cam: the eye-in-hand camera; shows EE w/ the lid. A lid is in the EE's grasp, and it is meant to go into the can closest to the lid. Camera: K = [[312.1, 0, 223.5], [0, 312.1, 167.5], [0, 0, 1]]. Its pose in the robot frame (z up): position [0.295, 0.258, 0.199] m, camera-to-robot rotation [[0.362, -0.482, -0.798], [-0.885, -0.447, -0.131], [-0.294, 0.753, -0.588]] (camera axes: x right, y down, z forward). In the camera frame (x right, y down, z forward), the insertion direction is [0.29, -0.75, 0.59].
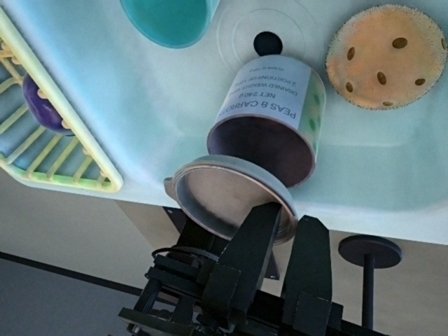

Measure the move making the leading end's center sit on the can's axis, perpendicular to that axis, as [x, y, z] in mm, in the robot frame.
[-1.7, -5.2, 0.0]
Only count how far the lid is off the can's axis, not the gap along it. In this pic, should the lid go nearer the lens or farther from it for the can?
Farther
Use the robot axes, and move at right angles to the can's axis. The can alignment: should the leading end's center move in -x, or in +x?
-x
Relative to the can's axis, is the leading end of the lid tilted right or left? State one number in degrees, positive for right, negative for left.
4
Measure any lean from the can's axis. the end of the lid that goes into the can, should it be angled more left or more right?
left
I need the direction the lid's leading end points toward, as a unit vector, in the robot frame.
[0.00, -0.08, -1.00]
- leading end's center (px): (237,196)
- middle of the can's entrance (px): (258,156)
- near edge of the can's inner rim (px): (271,119)
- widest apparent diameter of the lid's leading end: 117 px
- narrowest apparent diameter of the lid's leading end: 64 px
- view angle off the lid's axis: 57 degrees
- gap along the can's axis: 31.4 mm
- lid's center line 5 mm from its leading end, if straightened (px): (234,204)
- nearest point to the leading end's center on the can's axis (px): (244,201)
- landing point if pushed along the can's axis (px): (252,151)
